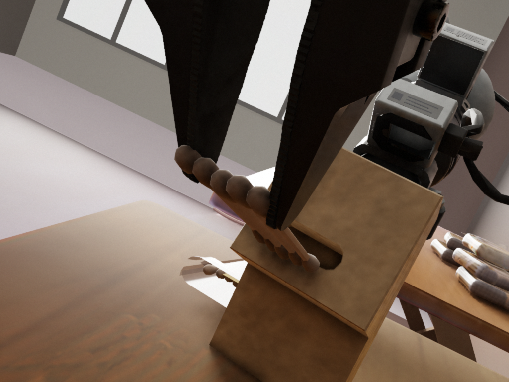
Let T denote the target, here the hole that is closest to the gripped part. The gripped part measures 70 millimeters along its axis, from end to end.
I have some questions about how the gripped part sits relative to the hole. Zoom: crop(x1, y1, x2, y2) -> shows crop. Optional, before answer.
crop(170, 160, 370, 360)
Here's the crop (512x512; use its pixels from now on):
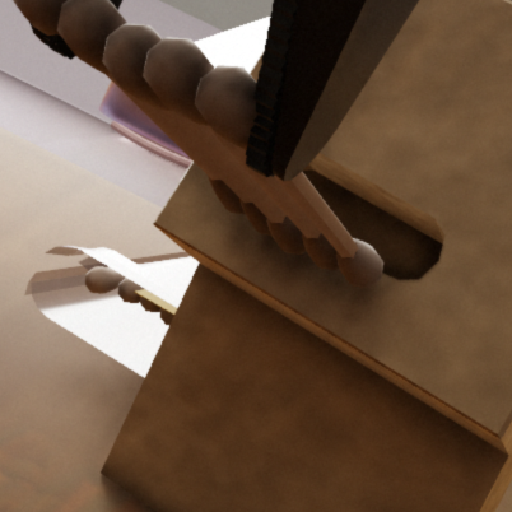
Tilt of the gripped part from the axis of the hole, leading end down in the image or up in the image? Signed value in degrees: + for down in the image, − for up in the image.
-1
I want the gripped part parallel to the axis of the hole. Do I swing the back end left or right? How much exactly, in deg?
right, 1 deg
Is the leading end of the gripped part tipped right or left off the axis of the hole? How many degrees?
right, 1 deg
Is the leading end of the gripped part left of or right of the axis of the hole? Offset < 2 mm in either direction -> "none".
left
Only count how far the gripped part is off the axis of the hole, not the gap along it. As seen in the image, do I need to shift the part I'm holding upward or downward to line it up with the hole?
upward
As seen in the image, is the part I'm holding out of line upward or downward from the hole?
downward
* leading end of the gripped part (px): (305, 240)
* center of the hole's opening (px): (341, 210)
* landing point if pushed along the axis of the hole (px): (307, 242)
